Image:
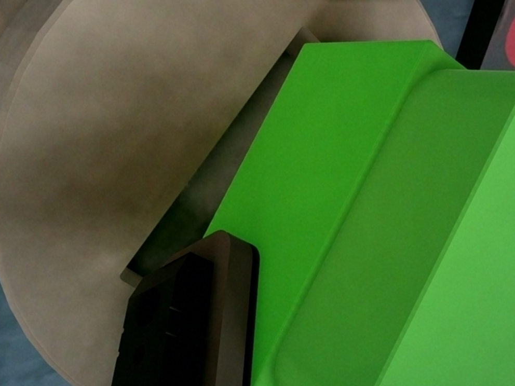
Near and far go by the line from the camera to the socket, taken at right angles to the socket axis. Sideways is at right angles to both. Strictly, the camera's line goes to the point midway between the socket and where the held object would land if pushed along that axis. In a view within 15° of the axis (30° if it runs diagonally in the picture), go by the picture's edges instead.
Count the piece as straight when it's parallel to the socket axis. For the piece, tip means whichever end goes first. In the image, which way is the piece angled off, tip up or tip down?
Tip down
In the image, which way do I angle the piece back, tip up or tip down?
Tip up
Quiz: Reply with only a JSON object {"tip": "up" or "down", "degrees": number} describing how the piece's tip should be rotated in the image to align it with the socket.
{"tip": "up", "degrees": 3}
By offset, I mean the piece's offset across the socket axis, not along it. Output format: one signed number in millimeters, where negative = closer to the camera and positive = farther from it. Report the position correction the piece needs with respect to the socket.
-1
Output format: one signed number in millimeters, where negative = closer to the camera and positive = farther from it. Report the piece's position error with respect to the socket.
1
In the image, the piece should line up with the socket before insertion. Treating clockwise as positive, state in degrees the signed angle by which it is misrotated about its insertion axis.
-8°
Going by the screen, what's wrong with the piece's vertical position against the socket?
It's low
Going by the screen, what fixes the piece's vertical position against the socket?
Bring it higher
